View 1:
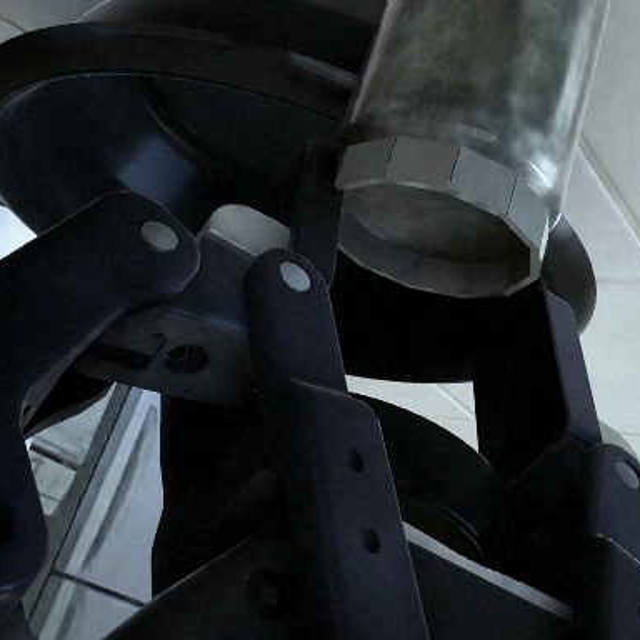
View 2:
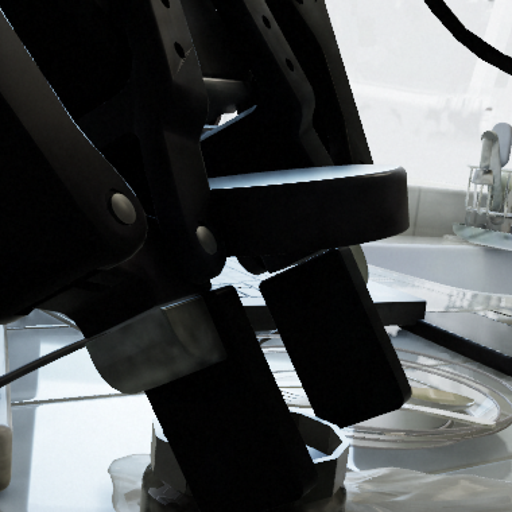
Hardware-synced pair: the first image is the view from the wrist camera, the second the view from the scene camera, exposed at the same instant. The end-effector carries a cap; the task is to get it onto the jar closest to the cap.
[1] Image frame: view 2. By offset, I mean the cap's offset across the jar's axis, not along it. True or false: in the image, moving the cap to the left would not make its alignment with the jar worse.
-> True
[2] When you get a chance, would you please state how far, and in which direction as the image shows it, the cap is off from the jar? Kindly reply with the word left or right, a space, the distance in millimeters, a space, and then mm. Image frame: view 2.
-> right 3.0 mm
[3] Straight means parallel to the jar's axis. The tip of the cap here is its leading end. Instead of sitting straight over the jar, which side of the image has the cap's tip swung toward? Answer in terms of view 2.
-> Right
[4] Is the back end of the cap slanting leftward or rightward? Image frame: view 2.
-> It slants leftward.
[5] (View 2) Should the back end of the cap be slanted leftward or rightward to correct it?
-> It should be slanted rightward.
